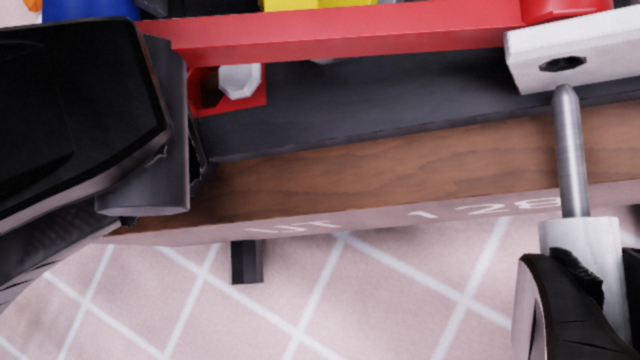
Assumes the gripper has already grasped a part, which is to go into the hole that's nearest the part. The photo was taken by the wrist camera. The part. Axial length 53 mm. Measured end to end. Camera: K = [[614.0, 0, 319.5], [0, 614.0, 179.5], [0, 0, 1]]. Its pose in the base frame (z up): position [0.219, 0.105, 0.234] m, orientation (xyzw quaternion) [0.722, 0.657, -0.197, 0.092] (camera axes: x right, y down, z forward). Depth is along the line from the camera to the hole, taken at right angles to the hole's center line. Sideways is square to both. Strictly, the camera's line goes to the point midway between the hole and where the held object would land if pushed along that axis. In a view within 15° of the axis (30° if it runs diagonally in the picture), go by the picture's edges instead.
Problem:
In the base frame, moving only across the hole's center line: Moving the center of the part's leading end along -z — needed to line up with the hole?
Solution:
No

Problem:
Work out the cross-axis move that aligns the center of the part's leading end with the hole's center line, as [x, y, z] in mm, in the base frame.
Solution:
[0.0, 0.4, 9.9]

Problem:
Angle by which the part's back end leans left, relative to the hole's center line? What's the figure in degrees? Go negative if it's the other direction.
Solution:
1

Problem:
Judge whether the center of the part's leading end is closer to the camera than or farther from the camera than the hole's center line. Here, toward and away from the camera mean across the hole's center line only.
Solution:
Farther

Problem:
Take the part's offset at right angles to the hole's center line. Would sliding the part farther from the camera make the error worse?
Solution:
Yes

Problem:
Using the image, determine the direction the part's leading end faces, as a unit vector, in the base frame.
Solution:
[-1.00, 0.02, 0.01]

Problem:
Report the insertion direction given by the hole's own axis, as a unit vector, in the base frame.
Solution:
[-1.00, 0.00, 0.00]

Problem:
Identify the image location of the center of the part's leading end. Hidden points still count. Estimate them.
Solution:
(563, 85)

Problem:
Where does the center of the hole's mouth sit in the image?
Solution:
(562, 64)

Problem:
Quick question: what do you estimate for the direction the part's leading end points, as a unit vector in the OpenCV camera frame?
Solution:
[-0.04, -0.99, 0.15]

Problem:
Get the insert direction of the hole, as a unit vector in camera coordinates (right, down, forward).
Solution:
[-0.06, -0.99, 0.16]

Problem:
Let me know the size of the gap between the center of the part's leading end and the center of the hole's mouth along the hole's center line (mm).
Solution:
1.2

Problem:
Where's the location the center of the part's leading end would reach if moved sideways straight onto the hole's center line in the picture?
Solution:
(563, 70)

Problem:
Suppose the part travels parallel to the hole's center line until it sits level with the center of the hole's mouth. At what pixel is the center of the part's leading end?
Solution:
(562, 79)
